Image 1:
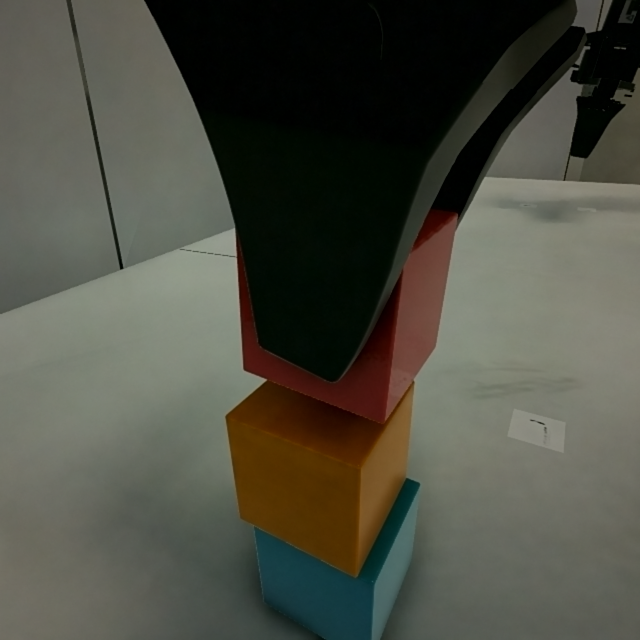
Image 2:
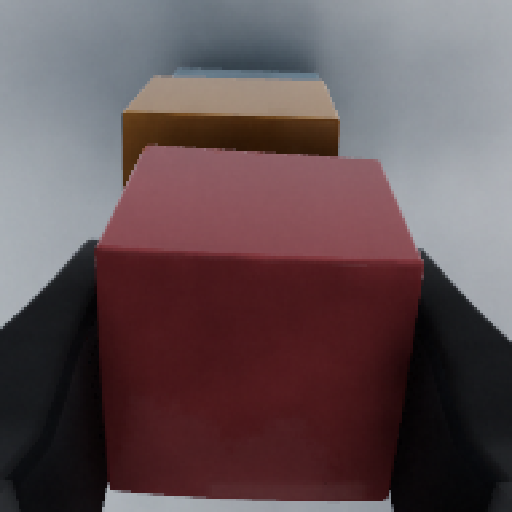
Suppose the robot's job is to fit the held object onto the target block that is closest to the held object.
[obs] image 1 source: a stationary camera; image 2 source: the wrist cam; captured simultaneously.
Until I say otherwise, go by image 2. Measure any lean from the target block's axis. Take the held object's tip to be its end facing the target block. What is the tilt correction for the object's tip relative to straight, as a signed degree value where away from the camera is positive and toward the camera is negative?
+3°
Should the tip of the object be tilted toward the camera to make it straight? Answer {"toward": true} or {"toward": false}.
{"toward": false}
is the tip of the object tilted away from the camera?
no
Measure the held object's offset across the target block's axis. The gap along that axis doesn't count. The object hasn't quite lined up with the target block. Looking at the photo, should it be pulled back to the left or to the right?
It should be pulled back to the left.
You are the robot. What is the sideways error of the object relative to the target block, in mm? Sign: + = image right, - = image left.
+6 mm
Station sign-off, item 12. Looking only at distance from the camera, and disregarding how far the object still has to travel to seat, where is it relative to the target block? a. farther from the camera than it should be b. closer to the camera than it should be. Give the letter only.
a
